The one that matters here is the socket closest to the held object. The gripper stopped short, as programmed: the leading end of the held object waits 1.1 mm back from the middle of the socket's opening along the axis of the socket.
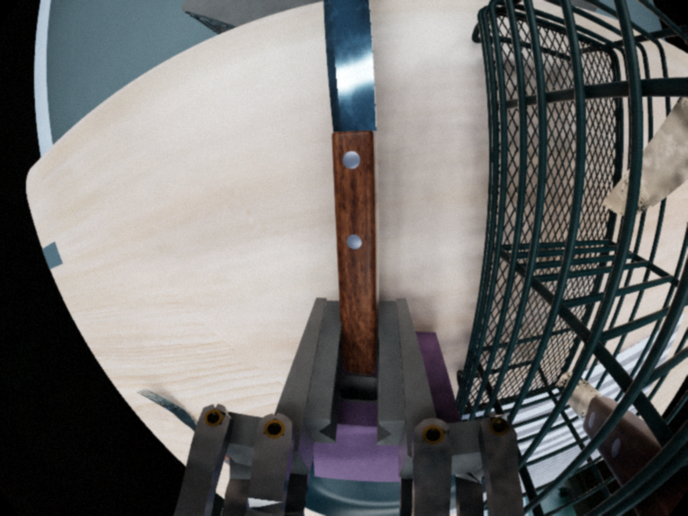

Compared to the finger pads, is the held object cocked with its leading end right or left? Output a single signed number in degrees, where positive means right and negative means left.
0
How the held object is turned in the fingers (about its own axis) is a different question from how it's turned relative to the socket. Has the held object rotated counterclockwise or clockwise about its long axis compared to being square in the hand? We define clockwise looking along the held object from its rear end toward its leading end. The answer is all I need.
clockwise
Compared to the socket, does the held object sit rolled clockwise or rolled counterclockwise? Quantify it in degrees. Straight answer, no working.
clockwise, 11°
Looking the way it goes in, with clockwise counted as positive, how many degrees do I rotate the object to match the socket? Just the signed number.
-11
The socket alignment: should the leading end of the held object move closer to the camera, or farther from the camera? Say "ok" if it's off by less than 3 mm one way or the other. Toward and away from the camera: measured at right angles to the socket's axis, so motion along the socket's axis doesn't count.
closer
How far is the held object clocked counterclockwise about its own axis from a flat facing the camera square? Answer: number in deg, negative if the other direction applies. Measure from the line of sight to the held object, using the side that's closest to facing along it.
-14
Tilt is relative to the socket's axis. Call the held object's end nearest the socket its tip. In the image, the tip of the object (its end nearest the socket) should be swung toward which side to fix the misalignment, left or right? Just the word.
left
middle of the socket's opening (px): (359, 387)
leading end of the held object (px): (360, 369)
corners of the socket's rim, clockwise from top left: (340, 374), (380, 377), (380, 401), (337, 398)
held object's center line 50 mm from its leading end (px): (358, 269)
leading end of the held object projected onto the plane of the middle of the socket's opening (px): (360, 370)
